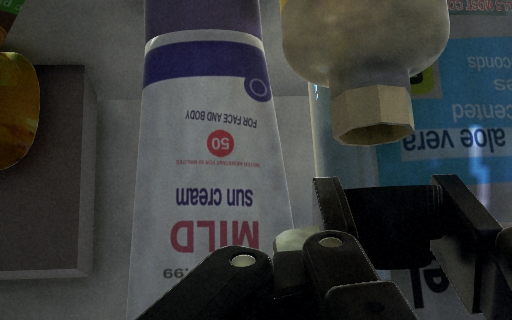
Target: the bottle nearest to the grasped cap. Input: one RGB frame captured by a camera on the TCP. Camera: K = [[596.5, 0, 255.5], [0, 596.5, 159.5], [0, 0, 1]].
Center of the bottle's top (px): x=374, y=135
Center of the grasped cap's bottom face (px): x=388, y=188
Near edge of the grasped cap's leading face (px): x=387, y=186
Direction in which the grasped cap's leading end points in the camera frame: [-0.04, -0.99, 0.10]
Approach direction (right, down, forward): [-0.05, -0.96, 0.26]
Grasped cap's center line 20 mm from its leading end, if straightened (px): x=396, y=264
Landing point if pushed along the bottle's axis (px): x=382, y=135
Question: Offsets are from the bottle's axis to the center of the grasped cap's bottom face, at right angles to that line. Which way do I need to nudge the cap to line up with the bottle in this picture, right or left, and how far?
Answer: Left, 2.1 mm
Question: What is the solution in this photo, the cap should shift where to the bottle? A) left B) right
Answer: A
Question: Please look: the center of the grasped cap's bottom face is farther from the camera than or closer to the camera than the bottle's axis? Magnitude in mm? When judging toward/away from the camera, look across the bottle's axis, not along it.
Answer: Farther, 1.3 mm
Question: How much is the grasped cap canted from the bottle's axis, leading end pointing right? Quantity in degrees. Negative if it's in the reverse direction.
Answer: 3
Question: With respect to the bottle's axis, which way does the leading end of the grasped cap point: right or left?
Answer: Right
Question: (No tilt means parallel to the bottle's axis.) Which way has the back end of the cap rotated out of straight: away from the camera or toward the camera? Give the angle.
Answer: Away from the camera, 9°
